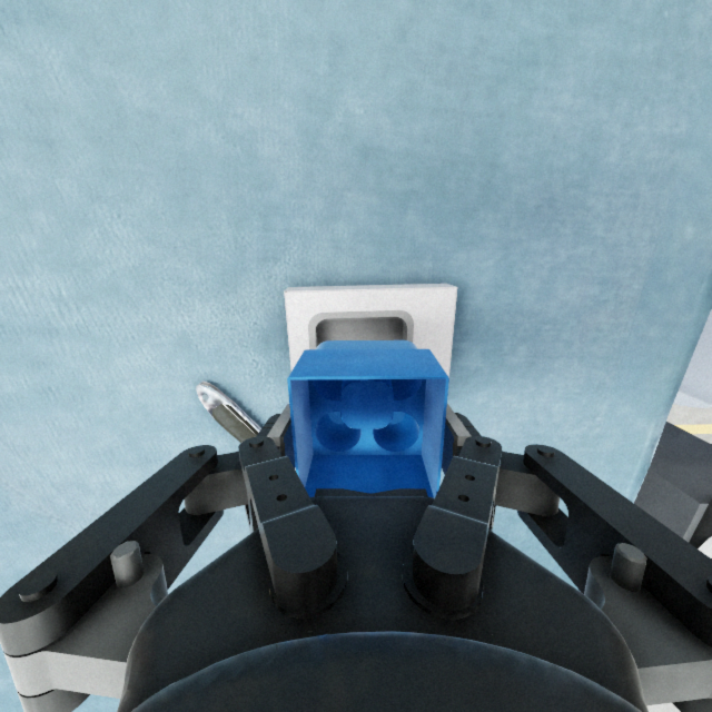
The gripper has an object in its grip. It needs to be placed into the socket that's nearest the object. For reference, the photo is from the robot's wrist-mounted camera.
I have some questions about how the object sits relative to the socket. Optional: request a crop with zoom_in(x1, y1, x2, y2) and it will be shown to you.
zoom_in(250, 270, 470, 490)
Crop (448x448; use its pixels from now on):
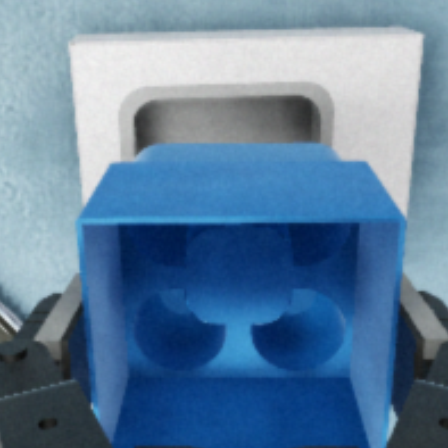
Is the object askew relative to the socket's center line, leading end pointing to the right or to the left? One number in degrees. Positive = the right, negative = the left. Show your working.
Leading end at [237, 241]
50 mm back along its center line: [239, 339]
If it were straight, that would be at [263, 341]
The difference has a component of 22.0 px to the left
At about 4.67 px/mm, that's 22.0 / 4.67 = 4.7 mm
Its back end leans asin(4.7 / 50) = 5° that way, so its leading end points to the right
Answer: +5
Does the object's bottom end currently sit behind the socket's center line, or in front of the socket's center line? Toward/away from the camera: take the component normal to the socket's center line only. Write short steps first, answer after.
Leading end at [237, 241], socket at [228, 187]
Gap along the axis ≈ 30.8 mm
Pushed straight in, it lands at [227, 201]
Its miss has a component of 14.2 px away from the viewer
Scale that way ≈ 2.79 px/mm
Offset = 14.2 / 2.79 = 5.1 mm
Answer: Behind
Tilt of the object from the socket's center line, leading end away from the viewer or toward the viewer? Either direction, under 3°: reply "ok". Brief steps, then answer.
If it were straight, the object would be seen about 26° from end-on
It's seen about 25° from end-on
Its back end leans 26 - 25 = 1° toward the viewer, so its leading end points away from the viewer
Answer: ok
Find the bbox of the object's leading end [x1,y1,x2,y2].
[129, 142, 345, 330]
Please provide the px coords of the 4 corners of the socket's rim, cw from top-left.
[130, 99], [322, 93], [315, 264], [140, 273]
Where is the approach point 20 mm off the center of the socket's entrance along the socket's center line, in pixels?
[234, 210]
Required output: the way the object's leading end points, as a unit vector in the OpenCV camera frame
[0.02, -0.32, 0.95]
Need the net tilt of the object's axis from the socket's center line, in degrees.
6
